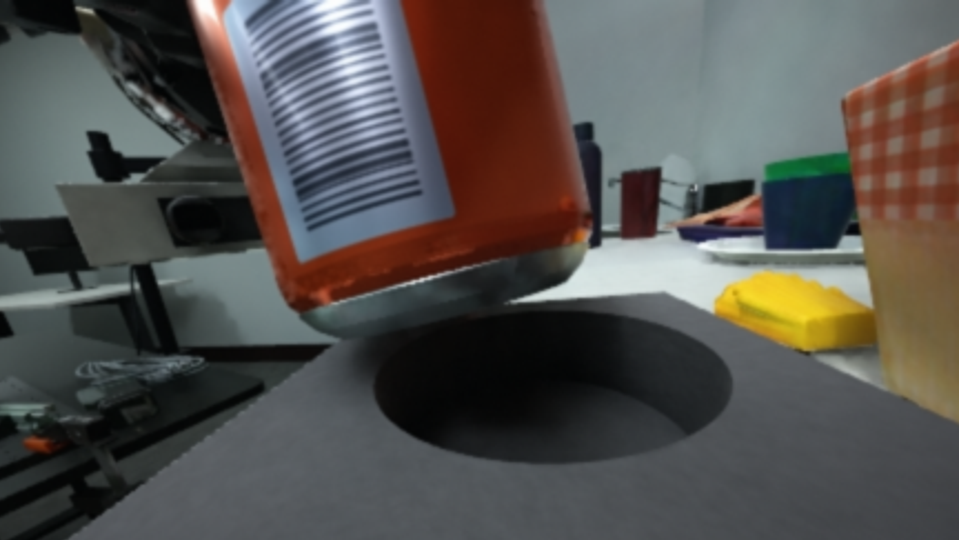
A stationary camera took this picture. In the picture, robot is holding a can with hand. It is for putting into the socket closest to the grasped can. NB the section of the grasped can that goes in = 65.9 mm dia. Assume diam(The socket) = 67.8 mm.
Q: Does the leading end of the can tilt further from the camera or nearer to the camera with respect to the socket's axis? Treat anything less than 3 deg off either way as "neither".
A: Nearer
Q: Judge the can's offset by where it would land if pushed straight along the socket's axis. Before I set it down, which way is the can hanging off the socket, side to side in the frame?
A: Left
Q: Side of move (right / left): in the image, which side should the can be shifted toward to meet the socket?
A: Right
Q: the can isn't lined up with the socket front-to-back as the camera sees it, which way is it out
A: back, away from the camera
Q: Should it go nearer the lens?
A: Yes
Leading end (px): (456, 307)
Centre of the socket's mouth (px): (537, 353)
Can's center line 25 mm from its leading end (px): (428, 198)
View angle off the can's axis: 87 deg
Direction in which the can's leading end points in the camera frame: [0.25, 0.96, 0.11]
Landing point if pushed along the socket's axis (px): (461, 346)
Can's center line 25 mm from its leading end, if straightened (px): (443, 192)
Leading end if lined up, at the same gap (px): (535, 309)
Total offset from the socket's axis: 18.6 mm
